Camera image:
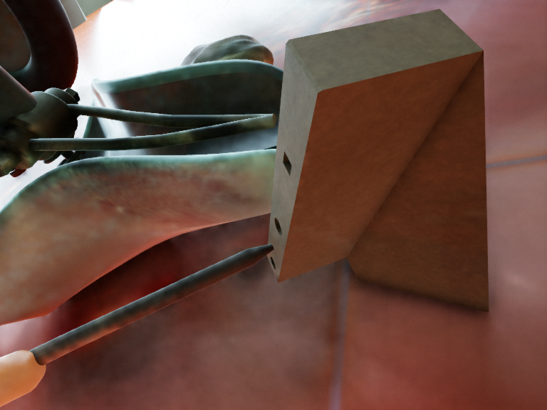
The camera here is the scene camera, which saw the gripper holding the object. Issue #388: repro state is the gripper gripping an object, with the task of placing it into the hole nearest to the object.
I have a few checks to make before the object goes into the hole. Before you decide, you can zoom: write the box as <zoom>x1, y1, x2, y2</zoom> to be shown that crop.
<zoom>160, 170, 320, 330</zoom>
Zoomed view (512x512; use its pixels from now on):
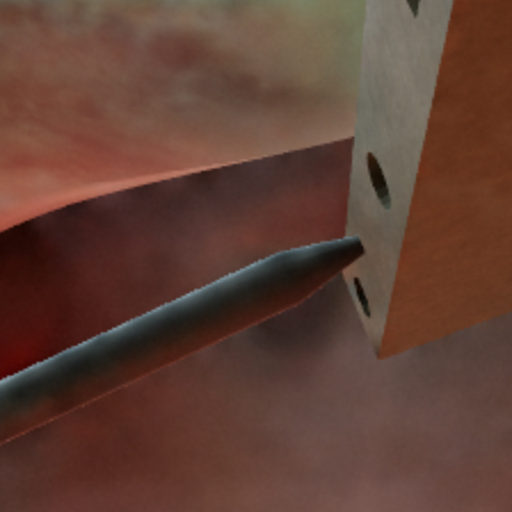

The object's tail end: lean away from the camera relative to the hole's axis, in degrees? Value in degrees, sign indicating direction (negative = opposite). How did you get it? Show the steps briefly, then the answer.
If it were straight, the object would be seen about 79° from end-on
It's seen about 85° from end-on
Its tail end leans 85 - 79 = 6° further from the camera, so its leading end points nearer to the camera
=> +6

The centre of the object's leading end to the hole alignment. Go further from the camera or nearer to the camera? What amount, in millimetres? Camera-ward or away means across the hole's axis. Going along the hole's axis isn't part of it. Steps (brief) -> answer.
Leading end at (361, 244), hole at (378, 181)
Gap along the axis ≈ 3.2 mm
Pushed straight in, it lands at (390, 234)
Its miss has a component of 5.8 px further from the camera
Scale that way ≈ 2.11 px/mm
Offset = 5.8 / 2.11 = 2.7 mm
=> Nearer, 2.7 mm

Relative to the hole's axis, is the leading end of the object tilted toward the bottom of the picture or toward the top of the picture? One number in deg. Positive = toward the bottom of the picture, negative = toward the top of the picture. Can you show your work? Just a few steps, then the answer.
Leading end at (361, 244)
30 mm back along its center line: (82, 371)
If it were straight, that would be at (69, 346)
The difference has a component of 29.2 px toward the bottom of the picture
At about 10.41 px/mm, that's 29.2 / 10.41 = 2.8 mm
Its tail end leans asin(2.8 / 30) = 5° that way, so its leading end points toward the top of the picture
=> -5

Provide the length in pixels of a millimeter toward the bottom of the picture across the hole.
10.0

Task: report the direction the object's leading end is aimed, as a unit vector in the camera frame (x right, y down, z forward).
[0.91, -0.40, 0.14]

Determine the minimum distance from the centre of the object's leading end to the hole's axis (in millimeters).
6.1 mm
